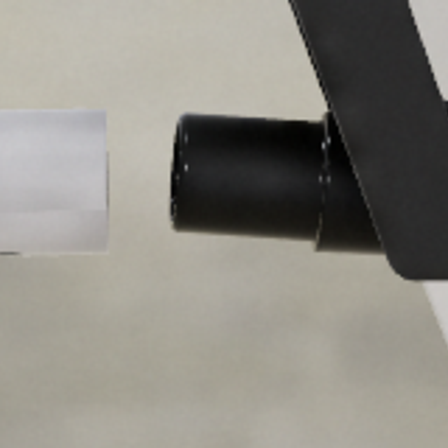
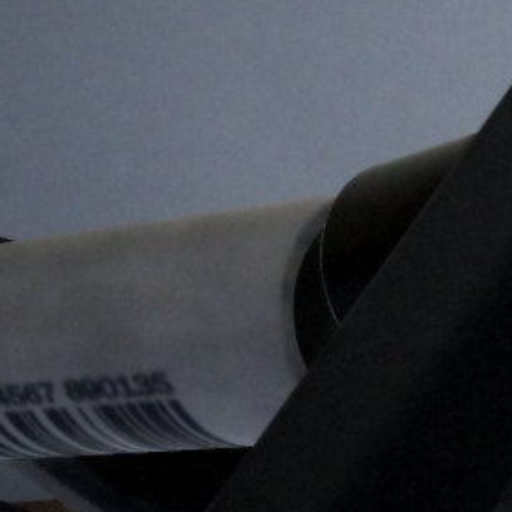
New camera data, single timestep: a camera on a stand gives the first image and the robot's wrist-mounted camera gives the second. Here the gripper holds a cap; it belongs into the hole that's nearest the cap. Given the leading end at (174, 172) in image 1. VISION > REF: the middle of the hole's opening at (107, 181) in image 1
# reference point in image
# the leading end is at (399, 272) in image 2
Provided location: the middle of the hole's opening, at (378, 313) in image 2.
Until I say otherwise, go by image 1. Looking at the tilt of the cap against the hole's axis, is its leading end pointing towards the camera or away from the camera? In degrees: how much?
3° towards
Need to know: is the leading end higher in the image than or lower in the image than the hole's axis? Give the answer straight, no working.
higher
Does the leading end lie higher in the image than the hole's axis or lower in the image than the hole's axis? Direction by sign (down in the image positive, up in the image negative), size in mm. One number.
-1
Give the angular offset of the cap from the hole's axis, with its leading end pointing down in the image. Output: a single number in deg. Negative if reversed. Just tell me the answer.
-5
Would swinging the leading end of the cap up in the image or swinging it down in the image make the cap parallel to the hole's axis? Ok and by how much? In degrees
5° down
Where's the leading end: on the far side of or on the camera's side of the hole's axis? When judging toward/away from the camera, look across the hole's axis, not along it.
far side
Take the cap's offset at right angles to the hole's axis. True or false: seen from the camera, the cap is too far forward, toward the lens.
False
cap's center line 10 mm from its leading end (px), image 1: (276, 179)
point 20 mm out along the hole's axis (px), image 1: (315, 176)
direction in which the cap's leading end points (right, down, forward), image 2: [-0.73, 0.23, 0.64]
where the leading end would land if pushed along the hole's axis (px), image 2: (321, 281)
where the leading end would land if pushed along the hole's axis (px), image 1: (108, 173)
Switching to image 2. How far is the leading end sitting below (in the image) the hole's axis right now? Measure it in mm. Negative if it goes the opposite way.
-2
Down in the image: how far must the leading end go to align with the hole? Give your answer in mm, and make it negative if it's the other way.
+2
